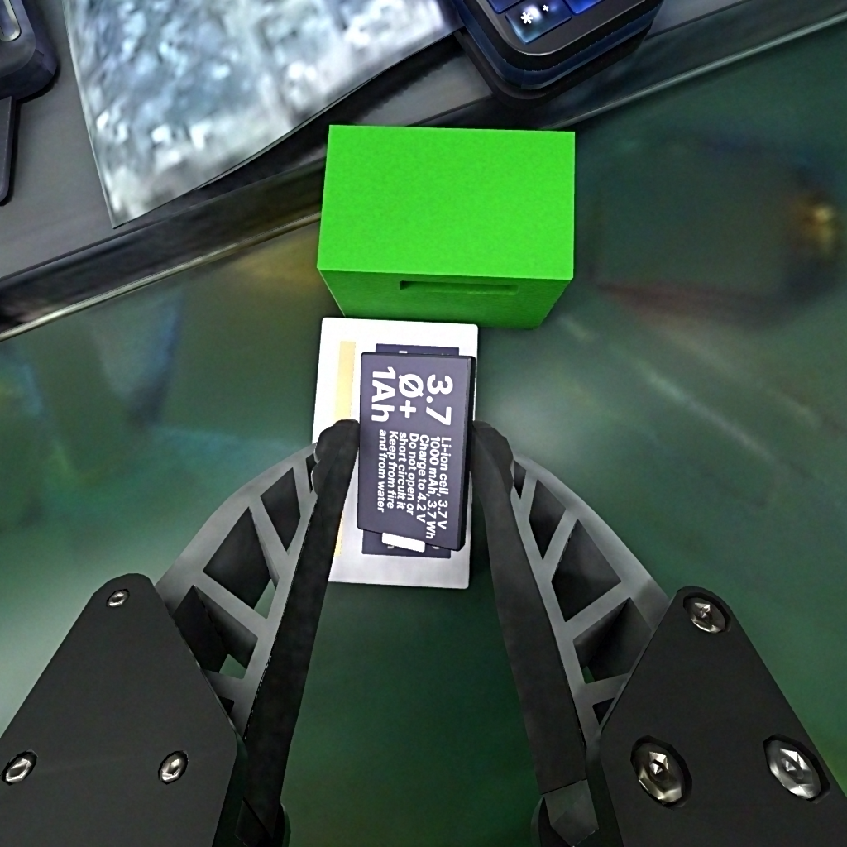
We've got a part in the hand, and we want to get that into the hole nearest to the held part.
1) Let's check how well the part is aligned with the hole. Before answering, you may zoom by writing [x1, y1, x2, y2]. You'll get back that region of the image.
[210, 150, 650, 590]
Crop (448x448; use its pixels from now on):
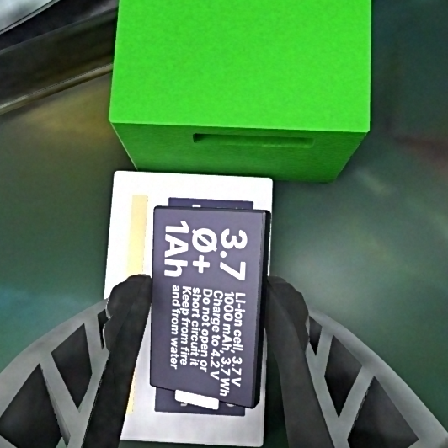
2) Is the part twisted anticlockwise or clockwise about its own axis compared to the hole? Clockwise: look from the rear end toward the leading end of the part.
Anticlockwise
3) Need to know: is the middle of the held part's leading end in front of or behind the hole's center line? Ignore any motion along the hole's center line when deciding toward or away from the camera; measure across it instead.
In front
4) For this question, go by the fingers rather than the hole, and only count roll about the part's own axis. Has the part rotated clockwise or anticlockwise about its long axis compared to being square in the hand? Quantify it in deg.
24.5 deg anticlockwise
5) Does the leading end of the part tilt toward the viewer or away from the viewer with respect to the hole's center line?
Toward
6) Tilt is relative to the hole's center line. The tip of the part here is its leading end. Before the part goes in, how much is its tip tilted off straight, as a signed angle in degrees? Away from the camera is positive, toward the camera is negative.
-15.5°
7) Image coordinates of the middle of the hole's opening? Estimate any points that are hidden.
(253, 140)
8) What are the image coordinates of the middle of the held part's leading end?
(210, 207)
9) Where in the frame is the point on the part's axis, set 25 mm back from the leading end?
(206, 301)
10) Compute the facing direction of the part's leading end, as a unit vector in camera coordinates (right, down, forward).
[0.04, -0.99, -0.15]
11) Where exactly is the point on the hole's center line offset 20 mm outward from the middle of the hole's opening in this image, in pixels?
(250, 211)
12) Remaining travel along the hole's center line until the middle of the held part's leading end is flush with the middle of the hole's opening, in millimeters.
20.6 mm
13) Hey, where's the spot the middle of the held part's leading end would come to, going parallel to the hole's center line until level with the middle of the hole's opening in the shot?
(214, 133)
